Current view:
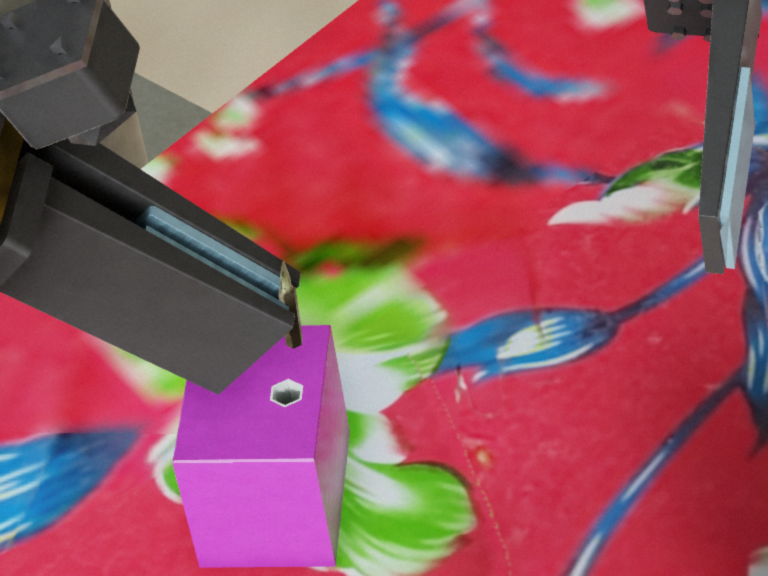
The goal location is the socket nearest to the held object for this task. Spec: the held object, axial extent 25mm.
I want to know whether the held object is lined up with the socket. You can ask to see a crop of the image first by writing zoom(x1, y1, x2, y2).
zoom(190, 250, 400, 460)
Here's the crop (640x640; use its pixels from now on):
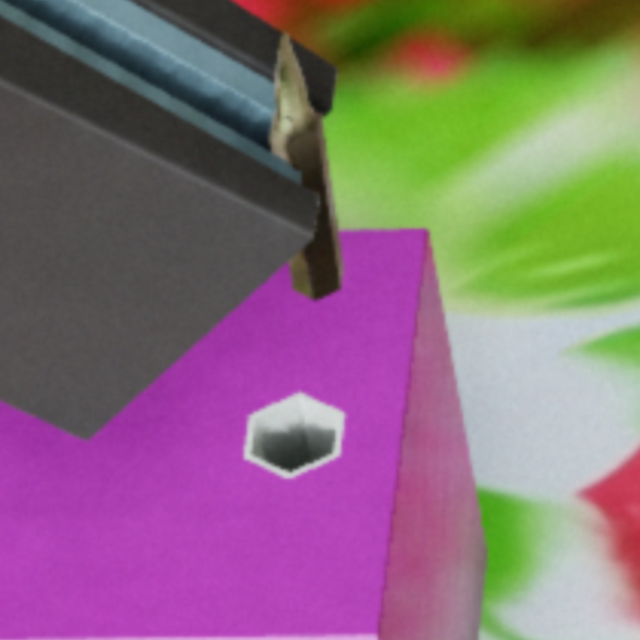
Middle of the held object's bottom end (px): (318, 281)
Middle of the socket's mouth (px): (294, 435)
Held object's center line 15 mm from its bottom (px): (297, 141)
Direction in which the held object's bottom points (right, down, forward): [0.08, 0.70, 0.71]
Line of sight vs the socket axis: 42.2 deg
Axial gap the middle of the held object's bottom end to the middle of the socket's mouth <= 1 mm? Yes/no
No
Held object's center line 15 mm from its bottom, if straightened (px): (291, 143)
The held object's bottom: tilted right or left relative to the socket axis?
Left
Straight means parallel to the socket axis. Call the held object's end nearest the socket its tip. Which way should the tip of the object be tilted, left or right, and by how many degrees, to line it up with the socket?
Right, 1.9 degrees
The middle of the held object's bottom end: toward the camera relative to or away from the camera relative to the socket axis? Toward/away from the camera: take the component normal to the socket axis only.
Toward
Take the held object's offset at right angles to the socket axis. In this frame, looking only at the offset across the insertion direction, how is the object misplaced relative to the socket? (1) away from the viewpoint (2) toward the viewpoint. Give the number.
2
